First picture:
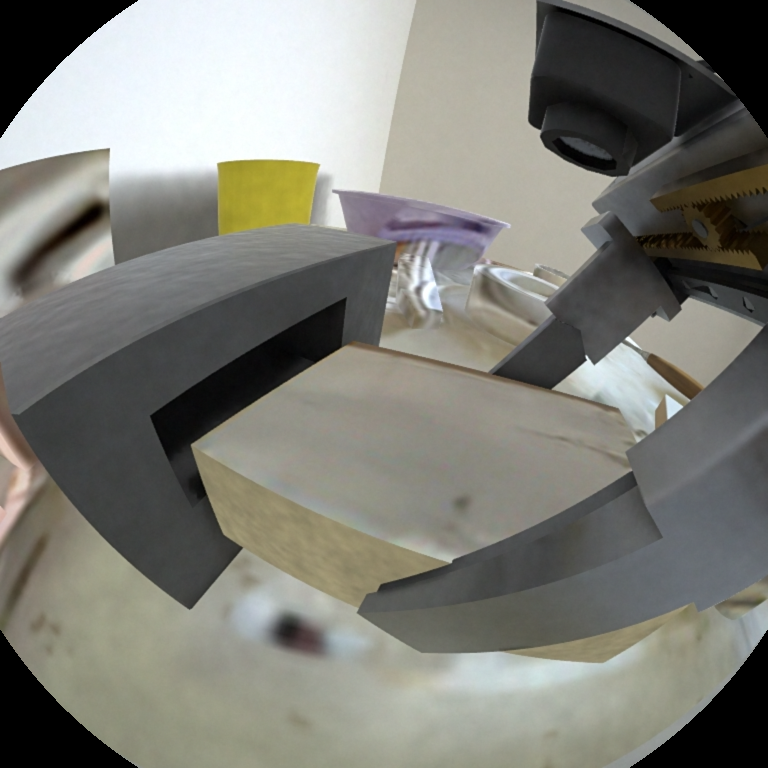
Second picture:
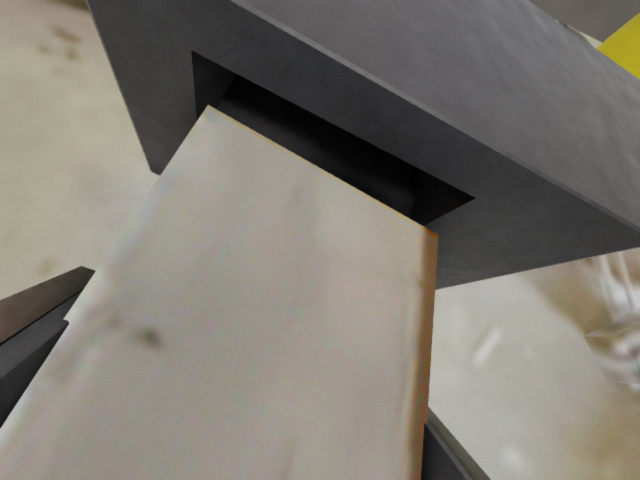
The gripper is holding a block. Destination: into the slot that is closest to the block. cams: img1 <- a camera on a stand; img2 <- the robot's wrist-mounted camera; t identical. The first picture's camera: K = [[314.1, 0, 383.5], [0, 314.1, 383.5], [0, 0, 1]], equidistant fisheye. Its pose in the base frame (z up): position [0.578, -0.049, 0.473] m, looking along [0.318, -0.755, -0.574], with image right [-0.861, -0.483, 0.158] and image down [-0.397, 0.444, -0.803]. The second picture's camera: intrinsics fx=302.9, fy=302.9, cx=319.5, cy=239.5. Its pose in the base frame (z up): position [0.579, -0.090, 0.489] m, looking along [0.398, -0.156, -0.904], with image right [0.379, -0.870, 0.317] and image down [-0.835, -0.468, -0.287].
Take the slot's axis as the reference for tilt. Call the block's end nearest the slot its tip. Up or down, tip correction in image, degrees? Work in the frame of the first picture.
Up 5.5°
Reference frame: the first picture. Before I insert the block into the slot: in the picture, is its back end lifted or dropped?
Lifted
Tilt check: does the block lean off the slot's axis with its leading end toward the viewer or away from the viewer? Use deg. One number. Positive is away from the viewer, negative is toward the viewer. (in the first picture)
4.5
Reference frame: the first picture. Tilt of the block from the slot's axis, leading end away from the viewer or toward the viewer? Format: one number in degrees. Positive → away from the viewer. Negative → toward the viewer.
4.5
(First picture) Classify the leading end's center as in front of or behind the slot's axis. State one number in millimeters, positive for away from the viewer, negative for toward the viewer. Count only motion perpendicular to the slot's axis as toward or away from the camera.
10.5
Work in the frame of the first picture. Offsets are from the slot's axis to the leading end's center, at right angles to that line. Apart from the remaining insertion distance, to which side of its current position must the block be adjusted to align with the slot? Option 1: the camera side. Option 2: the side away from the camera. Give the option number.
1
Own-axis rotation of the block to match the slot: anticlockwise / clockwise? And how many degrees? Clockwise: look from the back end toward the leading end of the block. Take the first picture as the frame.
6.4 degrees anticlockwise
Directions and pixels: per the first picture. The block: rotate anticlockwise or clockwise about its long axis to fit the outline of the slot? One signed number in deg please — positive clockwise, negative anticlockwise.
-6.4
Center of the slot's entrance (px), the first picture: (275, 385)
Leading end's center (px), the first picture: (296, 422)
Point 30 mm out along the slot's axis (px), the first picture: (380, 433)
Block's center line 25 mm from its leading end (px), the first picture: (377, 450)
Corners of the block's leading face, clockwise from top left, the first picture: (190, 444), (353, 340), (350, 410), (223, 534)
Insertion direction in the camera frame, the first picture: [-0.90, -0.35, 0.25]
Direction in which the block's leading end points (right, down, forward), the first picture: [-0.92, -0.25, 0.30]
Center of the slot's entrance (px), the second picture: (325, 165)
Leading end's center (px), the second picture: (314, 203)
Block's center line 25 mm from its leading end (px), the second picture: (289, 280)
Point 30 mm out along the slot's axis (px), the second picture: (286, 271)
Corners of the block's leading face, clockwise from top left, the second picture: (208, 104), (438, 234), (378, 262), (194, 172)
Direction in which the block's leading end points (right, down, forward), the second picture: [0.24, -0.84, 0.49]
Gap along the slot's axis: 4.7 mm
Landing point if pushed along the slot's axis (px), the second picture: (319, 189)
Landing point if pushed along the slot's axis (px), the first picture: (283, 415)
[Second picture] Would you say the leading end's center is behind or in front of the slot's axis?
Behind
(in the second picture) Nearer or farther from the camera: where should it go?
nearer
